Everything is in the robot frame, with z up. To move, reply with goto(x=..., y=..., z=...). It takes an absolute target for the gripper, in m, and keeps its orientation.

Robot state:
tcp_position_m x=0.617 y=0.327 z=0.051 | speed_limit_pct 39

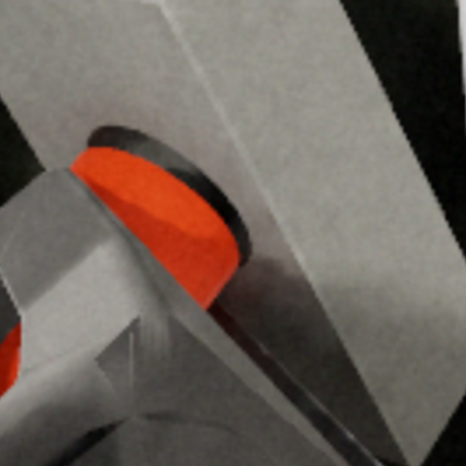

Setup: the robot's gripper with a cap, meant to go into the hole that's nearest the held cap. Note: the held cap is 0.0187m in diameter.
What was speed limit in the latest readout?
39%
